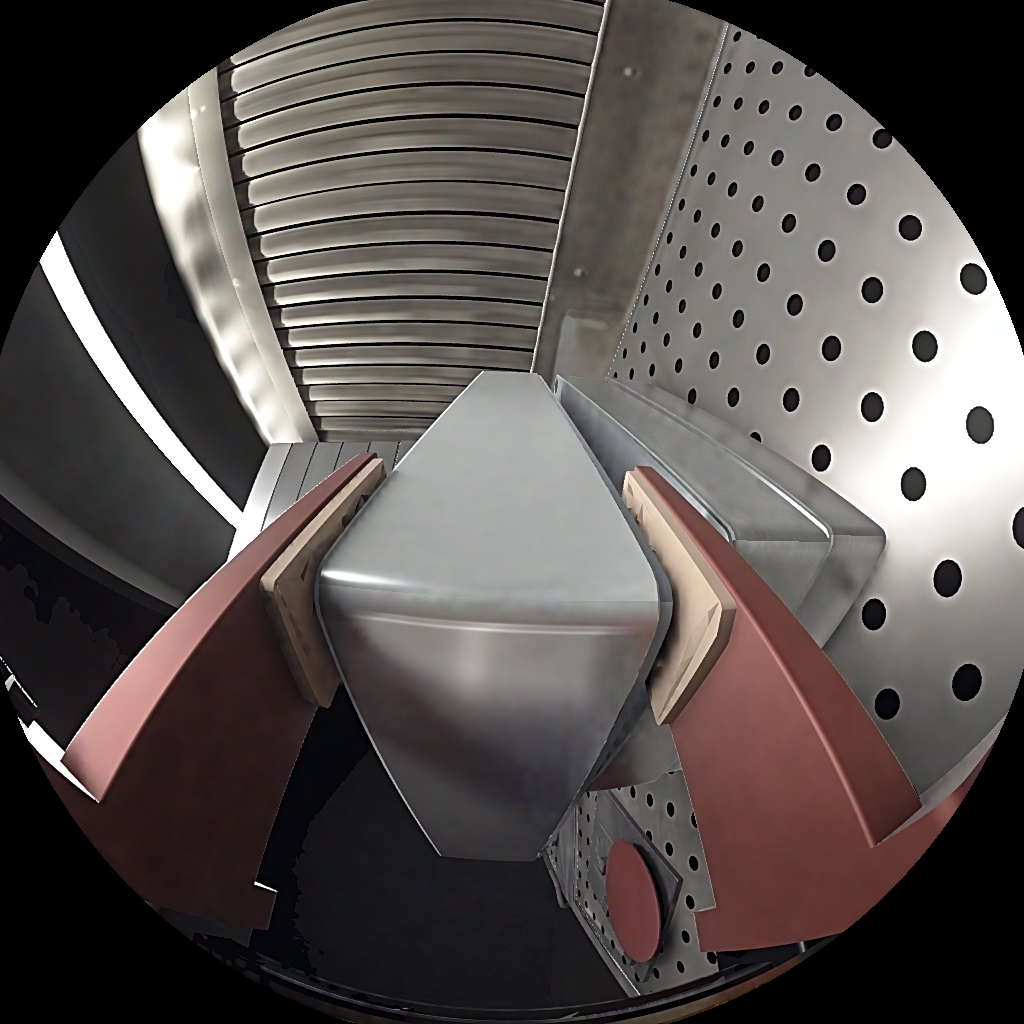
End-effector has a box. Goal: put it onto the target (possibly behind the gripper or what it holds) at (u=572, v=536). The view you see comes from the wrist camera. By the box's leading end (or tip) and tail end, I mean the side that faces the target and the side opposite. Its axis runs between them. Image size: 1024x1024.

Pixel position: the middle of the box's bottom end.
x=544, y=559

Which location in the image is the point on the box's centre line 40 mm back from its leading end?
x=465, y=556

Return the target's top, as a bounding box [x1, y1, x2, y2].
[533, 373, 738, 795]

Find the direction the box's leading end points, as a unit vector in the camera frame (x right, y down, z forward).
[1.00, 0.05, 0.02]

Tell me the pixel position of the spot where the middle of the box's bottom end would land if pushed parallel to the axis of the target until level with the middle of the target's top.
x=586, y=561

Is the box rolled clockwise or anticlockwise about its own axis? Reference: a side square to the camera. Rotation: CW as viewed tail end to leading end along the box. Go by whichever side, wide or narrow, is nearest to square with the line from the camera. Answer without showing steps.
clockwise

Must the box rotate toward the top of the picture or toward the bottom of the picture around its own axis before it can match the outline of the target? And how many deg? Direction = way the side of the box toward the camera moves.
down, 2 degrees

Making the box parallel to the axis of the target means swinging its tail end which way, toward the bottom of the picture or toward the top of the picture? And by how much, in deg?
0 degrees

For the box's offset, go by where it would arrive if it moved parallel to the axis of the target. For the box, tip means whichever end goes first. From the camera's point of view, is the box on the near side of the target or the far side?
The near side.

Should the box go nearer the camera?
No

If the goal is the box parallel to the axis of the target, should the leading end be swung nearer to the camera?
no

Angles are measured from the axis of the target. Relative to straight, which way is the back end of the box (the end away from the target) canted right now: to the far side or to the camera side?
Far side
